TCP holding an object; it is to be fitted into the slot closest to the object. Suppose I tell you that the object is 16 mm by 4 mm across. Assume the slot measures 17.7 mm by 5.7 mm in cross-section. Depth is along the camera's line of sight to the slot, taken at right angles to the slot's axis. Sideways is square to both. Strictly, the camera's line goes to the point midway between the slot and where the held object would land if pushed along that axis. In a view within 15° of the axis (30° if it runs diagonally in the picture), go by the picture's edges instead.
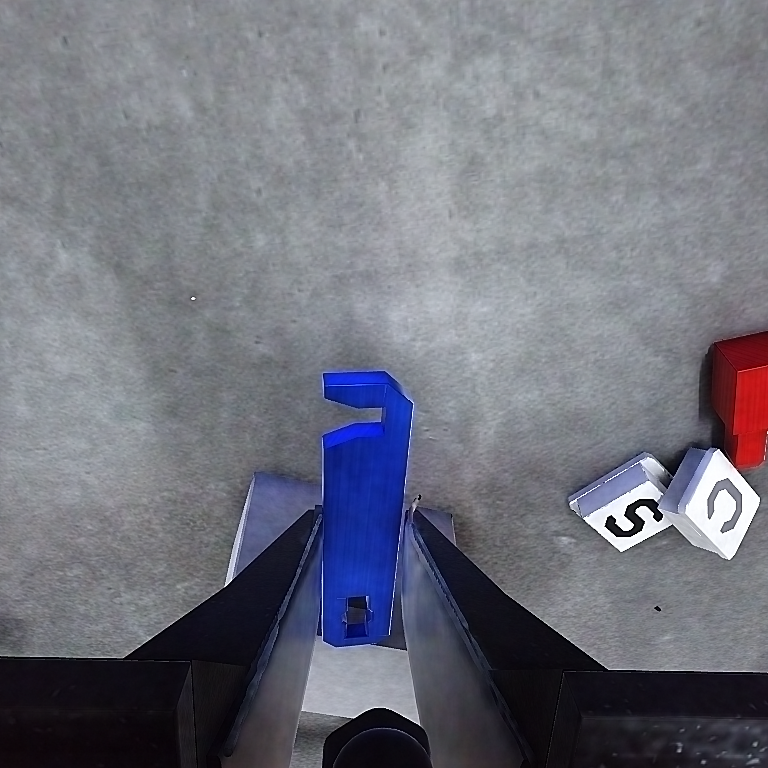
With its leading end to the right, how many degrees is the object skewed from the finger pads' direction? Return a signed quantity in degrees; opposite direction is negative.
0

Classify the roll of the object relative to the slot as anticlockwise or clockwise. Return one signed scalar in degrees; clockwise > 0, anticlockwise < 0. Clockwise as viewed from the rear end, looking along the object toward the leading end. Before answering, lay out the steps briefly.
Across its leading end, its midline runs from (328, 641) to (381, 636)
Matched to the slot, that would run from (328, 638) to (381, 639)
So it's rolled about 7° anticlockwise
Answer: -7

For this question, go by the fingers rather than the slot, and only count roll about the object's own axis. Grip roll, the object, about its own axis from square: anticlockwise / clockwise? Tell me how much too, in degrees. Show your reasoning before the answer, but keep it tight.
Across its leading end, its midline runs from (328, 641) to (381, 636)
Square in the fingers, that would run from (328, 638) to (381, 639)
So it's rolled about 7° anticlockwise
Answer: anticlockwise, 7°

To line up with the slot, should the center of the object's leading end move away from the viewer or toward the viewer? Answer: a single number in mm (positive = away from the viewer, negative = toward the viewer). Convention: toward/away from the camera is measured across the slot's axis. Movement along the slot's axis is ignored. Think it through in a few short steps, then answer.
Leading end at (355, 638), slot at (350, 597)
Gap along the axis ≈ 6.3 mm
Pushed straight in, it lands at (347, 652)
Its miss has a component of 49.9 px toward the viewer
Scale that way ≈ 3.31 px/mm
Offset = 49.9 / 3.31 = 15.1 mm
Answer: 15.1

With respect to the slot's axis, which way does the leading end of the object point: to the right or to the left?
right

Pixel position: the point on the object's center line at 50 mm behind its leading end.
(363, 489)

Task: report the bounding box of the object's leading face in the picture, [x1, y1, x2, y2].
[327, 629, 382, 648]

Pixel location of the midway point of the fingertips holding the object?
(361, 532)

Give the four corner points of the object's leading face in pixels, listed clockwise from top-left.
(327, 633), (380, 629), (382, 643), (328, 648)

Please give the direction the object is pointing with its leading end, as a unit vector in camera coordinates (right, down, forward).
[-0.06, 0.82, 0.58]

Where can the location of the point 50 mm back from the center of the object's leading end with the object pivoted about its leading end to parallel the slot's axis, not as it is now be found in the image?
(426, 499)
